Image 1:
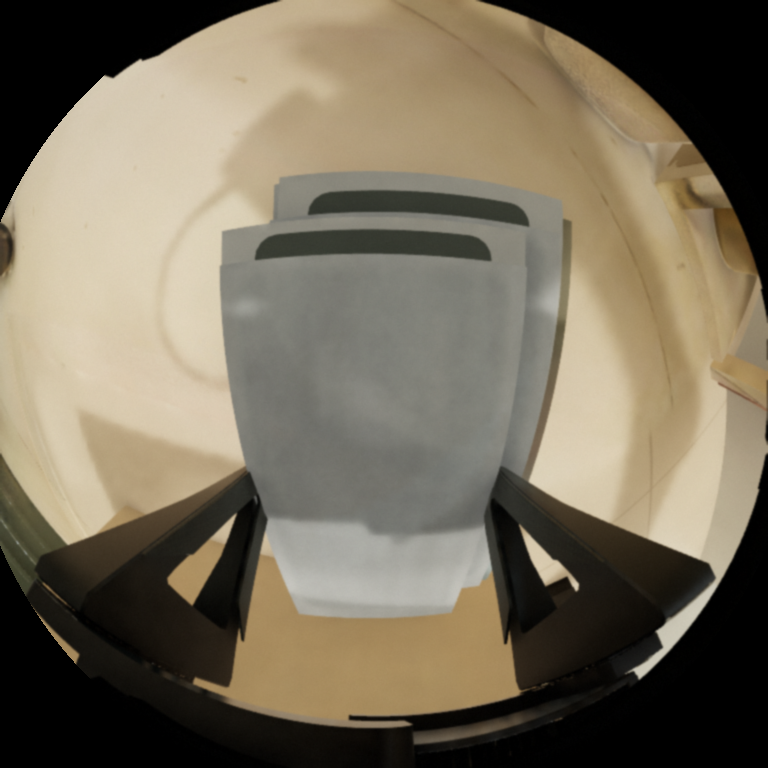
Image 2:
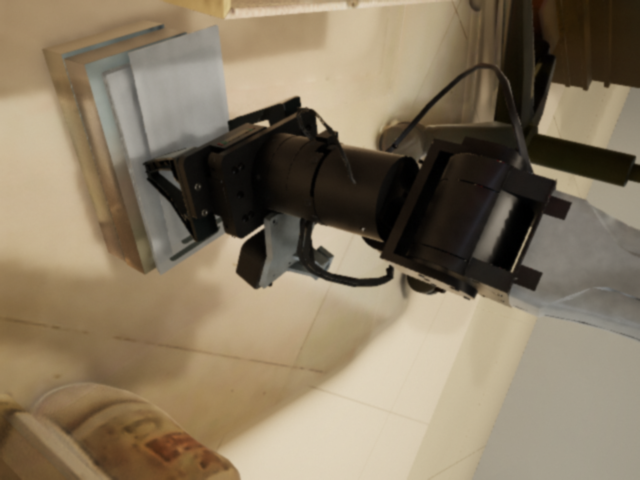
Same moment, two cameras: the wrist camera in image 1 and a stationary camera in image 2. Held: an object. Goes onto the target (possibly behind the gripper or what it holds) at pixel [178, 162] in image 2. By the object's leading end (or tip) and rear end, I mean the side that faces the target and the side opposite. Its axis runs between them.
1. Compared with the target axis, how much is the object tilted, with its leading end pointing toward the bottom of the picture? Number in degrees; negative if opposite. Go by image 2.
-2.0
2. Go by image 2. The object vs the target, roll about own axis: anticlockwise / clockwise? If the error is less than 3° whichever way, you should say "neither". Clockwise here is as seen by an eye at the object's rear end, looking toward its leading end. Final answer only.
neither
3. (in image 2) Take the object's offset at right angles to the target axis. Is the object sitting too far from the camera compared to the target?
Yes
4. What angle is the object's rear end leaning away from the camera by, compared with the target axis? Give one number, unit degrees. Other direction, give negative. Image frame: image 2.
0.8
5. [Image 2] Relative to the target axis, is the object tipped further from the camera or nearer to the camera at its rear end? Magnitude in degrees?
Further, 0.8°
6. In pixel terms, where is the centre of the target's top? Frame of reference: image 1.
(415,474)
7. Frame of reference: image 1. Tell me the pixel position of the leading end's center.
(373,507)
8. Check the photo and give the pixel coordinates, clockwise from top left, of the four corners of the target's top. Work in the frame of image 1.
(267,196), (561,213), (479,586), (324,594)
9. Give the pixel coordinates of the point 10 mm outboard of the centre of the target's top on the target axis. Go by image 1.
(419,494)
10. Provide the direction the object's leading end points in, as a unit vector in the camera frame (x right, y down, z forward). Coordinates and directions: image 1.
[-0.03, -0.32, 0.95]
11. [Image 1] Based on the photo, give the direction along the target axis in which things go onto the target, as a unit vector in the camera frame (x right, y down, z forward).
[-0.02, -0.35, 0.94]
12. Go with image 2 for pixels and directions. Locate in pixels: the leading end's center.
(193,146)
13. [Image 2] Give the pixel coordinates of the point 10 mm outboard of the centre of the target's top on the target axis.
(186,165)
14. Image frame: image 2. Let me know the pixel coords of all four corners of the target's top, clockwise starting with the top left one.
(106,75), (198,42), (230,225), (161,270)
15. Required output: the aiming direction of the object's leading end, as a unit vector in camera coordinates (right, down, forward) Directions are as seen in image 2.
[-0.79, -0.36, 0.50]
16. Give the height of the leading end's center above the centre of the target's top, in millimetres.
4.8 mm
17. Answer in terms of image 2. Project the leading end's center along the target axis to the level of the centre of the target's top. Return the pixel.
(189,144)
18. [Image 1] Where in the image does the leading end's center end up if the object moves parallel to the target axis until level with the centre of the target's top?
(373,497)
